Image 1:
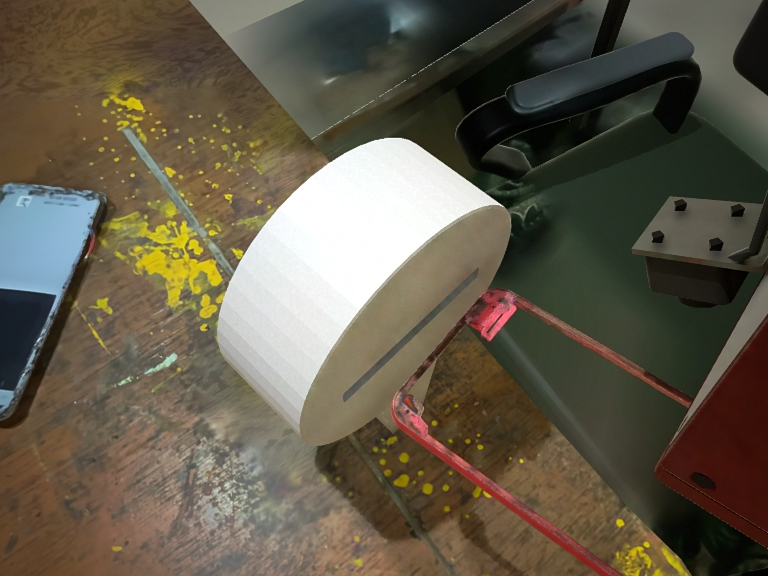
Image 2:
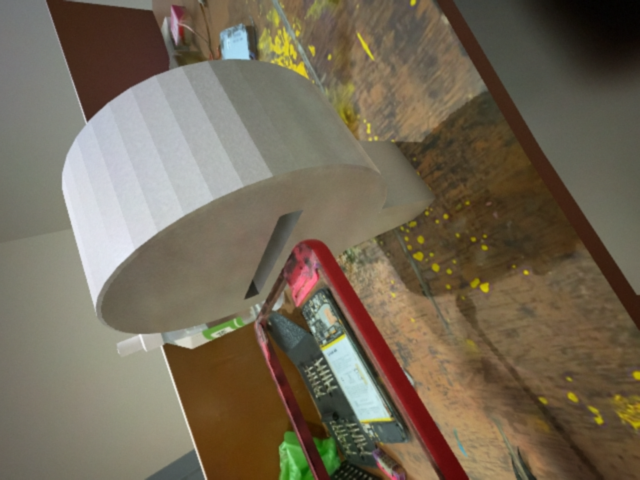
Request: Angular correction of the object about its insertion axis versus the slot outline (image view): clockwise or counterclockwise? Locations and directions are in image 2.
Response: counterclockwise
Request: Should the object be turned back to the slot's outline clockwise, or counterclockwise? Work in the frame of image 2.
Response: counterclockwise
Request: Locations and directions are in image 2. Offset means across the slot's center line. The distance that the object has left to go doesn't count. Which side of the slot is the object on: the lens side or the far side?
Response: the lens side
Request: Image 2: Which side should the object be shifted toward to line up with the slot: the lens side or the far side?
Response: the far side
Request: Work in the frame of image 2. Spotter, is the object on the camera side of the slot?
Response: Yes
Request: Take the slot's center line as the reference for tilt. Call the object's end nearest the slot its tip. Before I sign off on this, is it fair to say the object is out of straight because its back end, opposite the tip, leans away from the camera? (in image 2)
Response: No
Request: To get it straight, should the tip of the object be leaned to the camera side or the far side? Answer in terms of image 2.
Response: Lean it 7° to the camera side.
